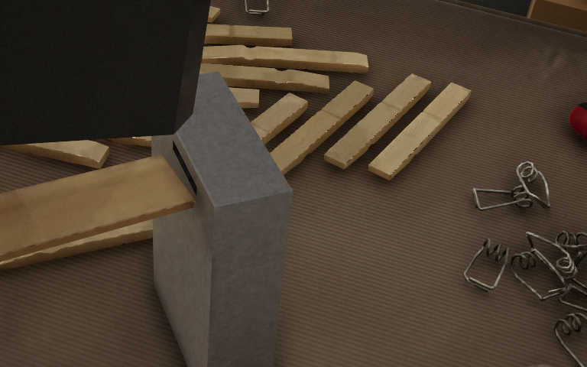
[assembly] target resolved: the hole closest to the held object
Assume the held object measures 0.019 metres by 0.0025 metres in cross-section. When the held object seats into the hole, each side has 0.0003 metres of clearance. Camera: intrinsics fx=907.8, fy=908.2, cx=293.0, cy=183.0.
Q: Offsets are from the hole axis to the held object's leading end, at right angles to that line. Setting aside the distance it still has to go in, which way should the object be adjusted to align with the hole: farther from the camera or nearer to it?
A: Farther
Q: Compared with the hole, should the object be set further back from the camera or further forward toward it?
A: Further back
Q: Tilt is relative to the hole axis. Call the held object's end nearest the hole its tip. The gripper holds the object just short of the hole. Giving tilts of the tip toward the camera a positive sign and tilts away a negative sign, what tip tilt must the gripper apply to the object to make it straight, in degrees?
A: +10°
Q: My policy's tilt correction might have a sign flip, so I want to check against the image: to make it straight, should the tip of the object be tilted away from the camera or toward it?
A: The tip should be tilted toward the camera.
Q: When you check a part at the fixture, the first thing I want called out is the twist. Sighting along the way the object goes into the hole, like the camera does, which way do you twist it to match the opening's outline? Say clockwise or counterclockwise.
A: counterclockwise
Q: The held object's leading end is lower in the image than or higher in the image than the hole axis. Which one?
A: Lower
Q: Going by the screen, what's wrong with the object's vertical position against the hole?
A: It's low
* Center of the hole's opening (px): [184, 167]
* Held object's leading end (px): [177, 180]
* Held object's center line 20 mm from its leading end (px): [102, 199]
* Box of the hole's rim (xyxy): [172, 139, 196, 196]
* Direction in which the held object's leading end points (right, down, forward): [0.83, -0.24, 0.51]
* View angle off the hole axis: 76 degrees
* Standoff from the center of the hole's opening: 3.1 mm
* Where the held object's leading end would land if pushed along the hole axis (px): [189, 177]
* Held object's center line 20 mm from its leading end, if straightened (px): [98, 196]
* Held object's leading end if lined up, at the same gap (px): [172, 169]
